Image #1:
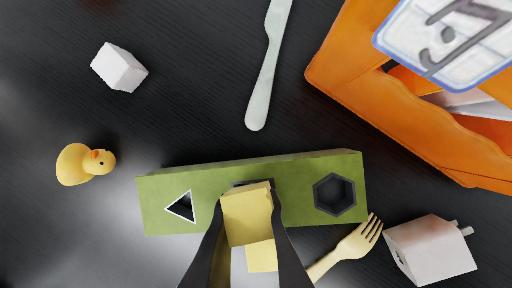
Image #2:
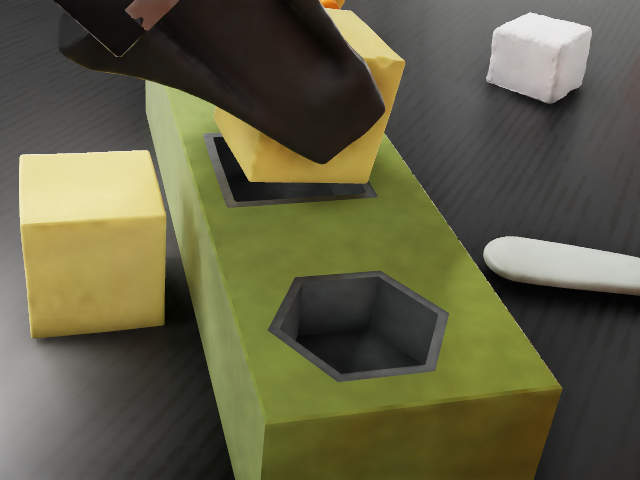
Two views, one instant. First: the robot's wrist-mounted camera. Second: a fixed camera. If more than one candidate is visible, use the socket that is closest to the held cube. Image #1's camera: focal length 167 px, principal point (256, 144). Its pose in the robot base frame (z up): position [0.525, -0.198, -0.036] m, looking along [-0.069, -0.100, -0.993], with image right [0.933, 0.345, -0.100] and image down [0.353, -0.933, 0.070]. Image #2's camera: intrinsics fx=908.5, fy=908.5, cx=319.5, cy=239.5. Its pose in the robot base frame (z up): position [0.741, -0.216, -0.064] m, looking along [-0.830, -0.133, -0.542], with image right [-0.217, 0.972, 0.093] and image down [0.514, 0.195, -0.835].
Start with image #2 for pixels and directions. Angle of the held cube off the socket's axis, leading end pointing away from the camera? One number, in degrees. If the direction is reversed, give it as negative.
-2
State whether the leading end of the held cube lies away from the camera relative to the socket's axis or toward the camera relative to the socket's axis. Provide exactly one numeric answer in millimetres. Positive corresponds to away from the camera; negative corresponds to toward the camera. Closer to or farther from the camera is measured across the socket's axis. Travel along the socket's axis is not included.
-0.1
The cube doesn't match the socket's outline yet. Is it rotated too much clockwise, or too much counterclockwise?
It's rotated too much counterclockwise.
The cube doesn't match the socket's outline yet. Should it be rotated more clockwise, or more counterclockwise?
It should be rotated more clockwise.
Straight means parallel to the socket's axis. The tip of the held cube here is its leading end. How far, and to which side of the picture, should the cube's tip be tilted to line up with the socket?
8° to the right
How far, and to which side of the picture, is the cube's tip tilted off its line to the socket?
8° to the left
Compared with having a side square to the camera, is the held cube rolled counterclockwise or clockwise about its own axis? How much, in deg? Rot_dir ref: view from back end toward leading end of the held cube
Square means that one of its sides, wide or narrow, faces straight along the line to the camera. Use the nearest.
counterclockwise, 26°
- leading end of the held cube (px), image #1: (254, 203)
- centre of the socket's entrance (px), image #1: (255, 201)
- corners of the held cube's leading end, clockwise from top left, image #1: (231, 188), (269, 180), (278, 219), (239, 226)
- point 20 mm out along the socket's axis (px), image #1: (252, 212)
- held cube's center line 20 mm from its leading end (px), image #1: (251, 210)
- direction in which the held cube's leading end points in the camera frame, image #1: [0.10, 0.08, 0.99]
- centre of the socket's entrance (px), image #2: (286, 164)
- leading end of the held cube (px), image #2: (288, 151)
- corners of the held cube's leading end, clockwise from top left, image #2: (210, 117), (322, 124), (369, 186), (248, 182)
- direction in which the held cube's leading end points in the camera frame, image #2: [-0.24, 0.83, 0.51]
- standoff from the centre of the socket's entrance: 4.1 mm
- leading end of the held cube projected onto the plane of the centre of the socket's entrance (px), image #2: (287, 164)
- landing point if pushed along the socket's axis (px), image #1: (255, 201)
